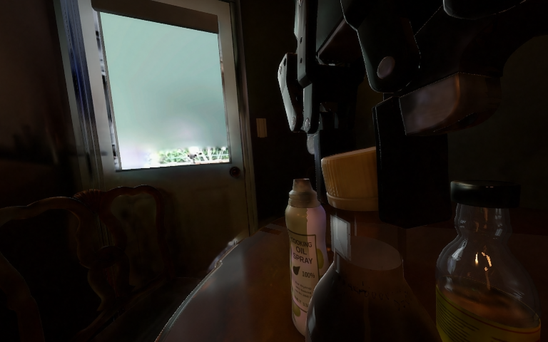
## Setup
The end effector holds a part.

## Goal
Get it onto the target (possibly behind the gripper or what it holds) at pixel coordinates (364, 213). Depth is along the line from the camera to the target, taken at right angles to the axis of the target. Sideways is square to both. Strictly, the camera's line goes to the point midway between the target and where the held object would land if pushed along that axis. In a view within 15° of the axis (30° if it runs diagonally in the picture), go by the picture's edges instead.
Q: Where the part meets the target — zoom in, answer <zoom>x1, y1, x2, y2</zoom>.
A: <zoom>300, 110, 460, 270</zoom>
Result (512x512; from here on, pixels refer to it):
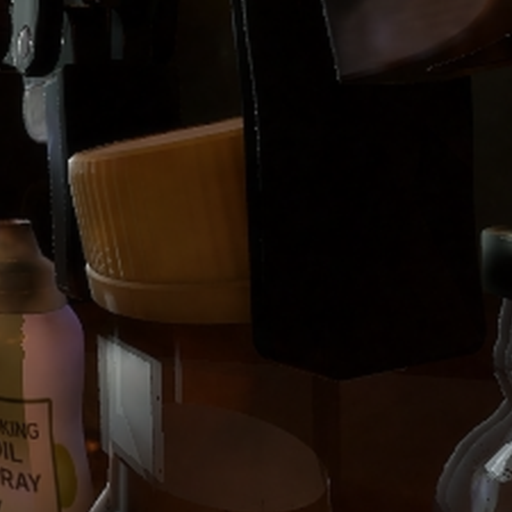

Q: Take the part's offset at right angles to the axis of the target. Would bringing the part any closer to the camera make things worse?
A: No

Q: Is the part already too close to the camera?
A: No
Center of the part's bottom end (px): (220, 277)
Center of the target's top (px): (207, 332)
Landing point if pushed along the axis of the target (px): (221, 328)

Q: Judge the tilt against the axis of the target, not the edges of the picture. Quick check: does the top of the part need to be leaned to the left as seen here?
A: No.
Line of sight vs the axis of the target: 71°
